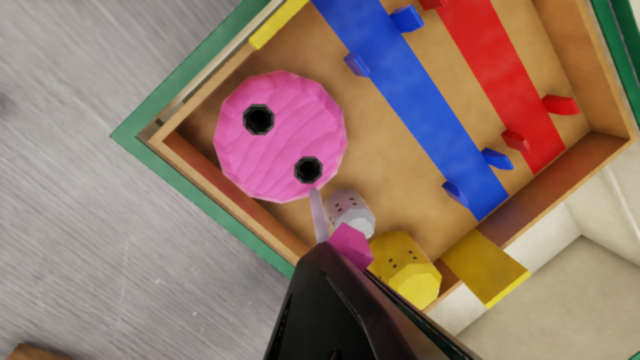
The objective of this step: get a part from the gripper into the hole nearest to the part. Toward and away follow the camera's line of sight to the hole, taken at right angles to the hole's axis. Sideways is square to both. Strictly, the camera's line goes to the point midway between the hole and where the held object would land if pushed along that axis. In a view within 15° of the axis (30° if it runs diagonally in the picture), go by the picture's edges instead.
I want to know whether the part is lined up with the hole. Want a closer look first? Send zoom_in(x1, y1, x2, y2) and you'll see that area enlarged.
zoom_in(270, 140, 370, 240)
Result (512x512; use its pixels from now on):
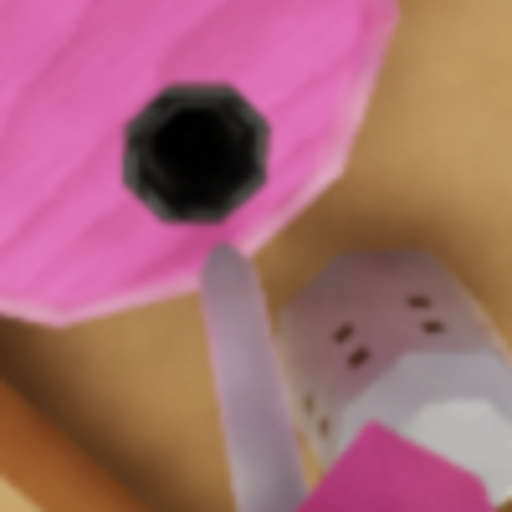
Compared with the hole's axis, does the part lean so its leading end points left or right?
Right
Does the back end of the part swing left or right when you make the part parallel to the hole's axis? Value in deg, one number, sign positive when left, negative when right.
-7
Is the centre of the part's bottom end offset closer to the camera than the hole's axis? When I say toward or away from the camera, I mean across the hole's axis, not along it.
No
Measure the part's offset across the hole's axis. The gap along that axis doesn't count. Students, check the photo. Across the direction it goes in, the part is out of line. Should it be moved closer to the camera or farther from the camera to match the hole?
Closer
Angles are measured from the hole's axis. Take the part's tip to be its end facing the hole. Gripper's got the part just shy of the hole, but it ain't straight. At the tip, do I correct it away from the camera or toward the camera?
Away
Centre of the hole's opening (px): x=197, y=154
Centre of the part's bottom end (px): x=222, y=251
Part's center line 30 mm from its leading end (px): x=275, y=511
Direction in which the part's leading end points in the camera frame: [-0.11, -0.44, 0.89]
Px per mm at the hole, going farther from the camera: 13.8
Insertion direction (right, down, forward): [-0.20, -0.35, 0.91]
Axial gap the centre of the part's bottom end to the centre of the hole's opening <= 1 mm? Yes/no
Yes
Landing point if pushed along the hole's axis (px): x=221, y=249
